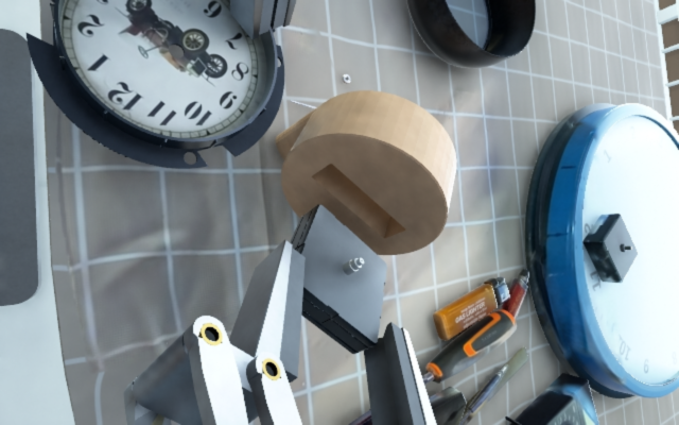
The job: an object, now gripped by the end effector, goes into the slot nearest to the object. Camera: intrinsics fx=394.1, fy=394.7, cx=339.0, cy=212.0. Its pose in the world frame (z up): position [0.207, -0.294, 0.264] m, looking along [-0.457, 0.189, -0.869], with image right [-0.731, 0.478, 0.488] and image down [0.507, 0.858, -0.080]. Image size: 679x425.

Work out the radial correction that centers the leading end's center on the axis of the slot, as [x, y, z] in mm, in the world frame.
[-1.2, -9.5, 14.1]

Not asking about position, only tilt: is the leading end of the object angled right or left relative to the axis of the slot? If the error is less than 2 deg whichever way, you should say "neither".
Left

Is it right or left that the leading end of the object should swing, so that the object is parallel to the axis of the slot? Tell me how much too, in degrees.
Right, 4 deg

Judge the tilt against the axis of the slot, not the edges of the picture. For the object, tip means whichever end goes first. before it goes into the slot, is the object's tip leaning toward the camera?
no

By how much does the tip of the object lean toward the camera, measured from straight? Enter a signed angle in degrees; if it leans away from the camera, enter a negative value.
-14°

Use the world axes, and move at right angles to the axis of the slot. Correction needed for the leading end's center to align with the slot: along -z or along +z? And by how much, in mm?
+z, 14.1 mm

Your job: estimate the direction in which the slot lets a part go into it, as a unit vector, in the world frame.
[-0.87, -0.37, -0.32]

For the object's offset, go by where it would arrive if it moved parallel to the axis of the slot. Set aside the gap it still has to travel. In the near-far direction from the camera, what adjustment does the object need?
Move it nearer the camera.

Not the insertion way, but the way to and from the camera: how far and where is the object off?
17.0 mm too far from the camera

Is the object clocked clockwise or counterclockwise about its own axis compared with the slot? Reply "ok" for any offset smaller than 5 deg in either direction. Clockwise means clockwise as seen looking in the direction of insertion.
ok

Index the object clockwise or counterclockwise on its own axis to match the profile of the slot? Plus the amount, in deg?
0 deg

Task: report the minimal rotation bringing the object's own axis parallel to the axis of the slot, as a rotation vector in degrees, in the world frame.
[-6, 13, 3]

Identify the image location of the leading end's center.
(345, 239)

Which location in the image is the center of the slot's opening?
(359, 203)

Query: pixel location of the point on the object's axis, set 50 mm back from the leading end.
(327, 309)

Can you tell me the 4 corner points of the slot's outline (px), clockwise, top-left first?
(311, 176), (331, 163), (406, 229), (384, 238)

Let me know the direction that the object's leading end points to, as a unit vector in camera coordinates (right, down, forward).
[0.19, -0.60, 0.78]

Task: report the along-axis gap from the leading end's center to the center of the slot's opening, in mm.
14.4 mm

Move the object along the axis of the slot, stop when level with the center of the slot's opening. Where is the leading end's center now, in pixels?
(353, 221)

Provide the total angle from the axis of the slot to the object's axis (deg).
14 deg
